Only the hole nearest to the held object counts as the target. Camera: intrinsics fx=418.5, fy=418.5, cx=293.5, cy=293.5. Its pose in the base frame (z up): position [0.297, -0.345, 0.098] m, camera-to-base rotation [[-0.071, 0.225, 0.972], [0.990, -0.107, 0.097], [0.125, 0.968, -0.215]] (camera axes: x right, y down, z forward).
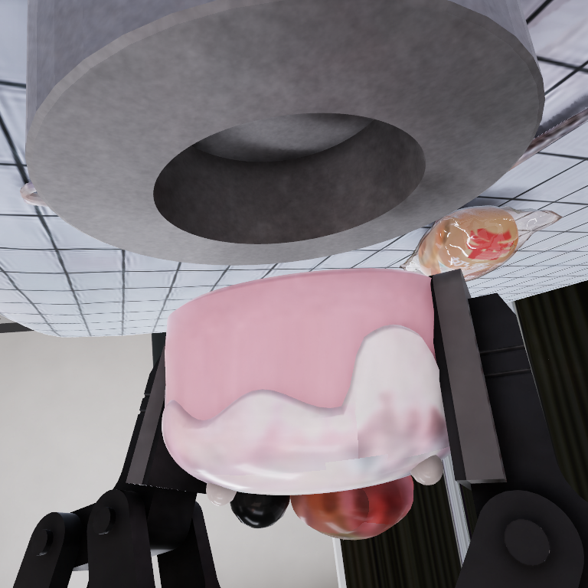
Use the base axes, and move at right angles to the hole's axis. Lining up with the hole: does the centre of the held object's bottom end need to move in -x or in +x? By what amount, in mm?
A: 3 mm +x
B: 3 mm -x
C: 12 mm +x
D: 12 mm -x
A
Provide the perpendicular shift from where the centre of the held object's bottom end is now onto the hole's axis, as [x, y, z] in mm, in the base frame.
[3.4, 0.3, 0.0]
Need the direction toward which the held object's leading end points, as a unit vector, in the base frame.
[0.00, 0.02, -1.00]
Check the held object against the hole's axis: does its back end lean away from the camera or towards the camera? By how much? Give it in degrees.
0 deg
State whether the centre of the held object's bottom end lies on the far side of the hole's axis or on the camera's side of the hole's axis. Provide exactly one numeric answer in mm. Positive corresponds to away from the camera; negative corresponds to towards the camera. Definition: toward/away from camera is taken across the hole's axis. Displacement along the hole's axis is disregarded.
-3
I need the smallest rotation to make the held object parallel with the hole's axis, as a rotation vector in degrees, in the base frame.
[-1, 0, 0]
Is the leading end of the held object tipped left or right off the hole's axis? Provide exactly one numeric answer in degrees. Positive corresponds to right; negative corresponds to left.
1
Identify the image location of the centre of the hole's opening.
(291, 197)
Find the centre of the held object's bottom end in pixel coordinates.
(305, 303)
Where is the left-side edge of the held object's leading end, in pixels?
(177, 319)
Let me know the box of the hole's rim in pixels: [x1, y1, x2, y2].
[153, 113, 425, 244]
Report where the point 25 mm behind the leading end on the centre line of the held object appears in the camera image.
(318, 411)
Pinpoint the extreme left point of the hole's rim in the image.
(162, 215)
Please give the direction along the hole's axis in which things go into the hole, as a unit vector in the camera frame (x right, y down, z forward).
[-0.13, -0.97, 0.22]
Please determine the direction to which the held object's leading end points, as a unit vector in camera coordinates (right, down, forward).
[-0.11, -0.97, 0.22]
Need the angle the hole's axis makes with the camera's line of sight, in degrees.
65
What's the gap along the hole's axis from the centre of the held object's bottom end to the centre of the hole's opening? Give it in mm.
29 mm
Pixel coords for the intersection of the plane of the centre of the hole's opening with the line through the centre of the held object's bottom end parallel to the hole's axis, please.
(290, 192)
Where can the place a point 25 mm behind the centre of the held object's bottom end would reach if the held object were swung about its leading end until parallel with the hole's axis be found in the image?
(320, 411)
